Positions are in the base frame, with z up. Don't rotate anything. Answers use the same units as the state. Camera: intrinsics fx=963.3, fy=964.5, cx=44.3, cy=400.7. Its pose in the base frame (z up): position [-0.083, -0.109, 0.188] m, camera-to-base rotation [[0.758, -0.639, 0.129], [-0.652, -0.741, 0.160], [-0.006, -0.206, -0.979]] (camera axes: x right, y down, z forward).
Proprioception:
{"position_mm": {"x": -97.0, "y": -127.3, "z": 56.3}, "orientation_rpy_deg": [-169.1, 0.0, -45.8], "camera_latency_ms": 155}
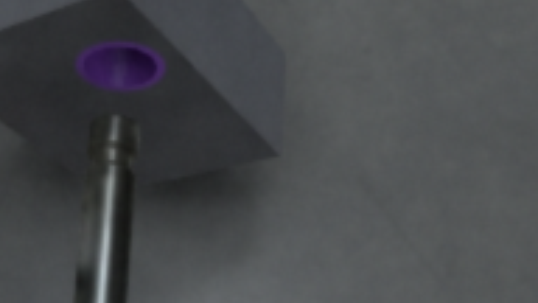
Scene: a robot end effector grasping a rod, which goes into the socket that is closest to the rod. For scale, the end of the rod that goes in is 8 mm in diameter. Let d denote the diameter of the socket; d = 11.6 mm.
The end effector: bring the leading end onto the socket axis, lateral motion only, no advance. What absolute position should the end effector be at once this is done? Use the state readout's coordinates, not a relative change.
{"x": -96.8, "y": -127.5, "z": 56.8}
